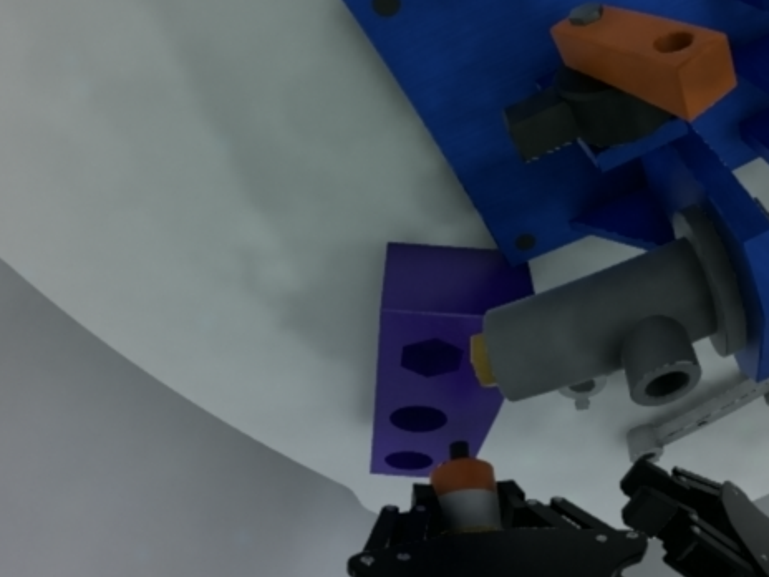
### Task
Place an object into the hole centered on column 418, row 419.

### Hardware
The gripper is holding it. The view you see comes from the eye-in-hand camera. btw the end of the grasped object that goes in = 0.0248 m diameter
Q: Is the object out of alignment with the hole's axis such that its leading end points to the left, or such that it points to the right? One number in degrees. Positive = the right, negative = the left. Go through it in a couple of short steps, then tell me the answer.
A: Leading end at (458, 444)
30 mm back along its center line: (464, 506)
If it were straight, that would be at (458, 508)
The difference has a component of 6.1 px to the right
At about 2.49 px/mm, that's 6.1 / 2.49 = 2.4 mm
Its tail end leans asin(2.4 / 30) = 5° that way, so its leading end points to the left
Answer: -5

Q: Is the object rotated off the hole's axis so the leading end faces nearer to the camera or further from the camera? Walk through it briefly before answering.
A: Leading end at (458, 444)
30 mm back along its center line: (464, 506)
If it were straight, that would be at (458, 508)
The difference has a component of 1.3 px nearer to the camera
At about 0.75 px/mm, that's 1.3 / 0.75 = 1.7 mm
Its tail end leans asin(1.7 / 30) = 3° that way, so its leading end points further from the camera
Answer: Further

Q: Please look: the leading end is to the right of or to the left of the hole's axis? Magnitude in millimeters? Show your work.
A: Leading end at (458, 444), hole at (418, 419)
Gap along the axis ≈ 11.8 mm
Pushed straight in, it lands at (458, 421)
Its miss has a component of 40.3 px to the right
Scale that way ≈ 2.24 px/mm
Offset = 40.3 / 2.24 = 18.0 mm
Answer: Right, 18.0 mm
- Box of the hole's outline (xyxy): [389, 405, 447, 432]
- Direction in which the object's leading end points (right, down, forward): [0.03, -0.54, 0.84]
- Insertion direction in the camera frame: [0.11, -0.59, 0.80]
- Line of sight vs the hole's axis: 62°
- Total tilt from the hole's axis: 6°
